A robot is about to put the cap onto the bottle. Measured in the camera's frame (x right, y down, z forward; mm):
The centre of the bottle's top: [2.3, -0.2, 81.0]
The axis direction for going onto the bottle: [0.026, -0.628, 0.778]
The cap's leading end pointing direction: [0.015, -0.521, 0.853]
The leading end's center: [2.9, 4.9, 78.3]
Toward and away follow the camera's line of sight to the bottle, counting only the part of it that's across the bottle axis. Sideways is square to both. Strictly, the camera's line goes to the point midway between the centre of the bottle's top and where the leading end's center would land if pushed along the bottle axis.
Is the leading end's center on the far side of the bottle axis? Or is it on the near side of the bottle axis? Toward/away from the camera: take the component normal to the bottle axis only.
far side
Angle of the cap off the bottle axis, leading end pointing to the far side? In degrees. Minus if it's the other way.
8
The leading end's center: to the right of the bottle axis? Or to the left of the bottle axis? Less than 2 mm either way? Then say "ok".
ok
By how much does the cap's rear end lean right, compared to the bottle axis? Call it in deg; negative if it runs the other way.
1
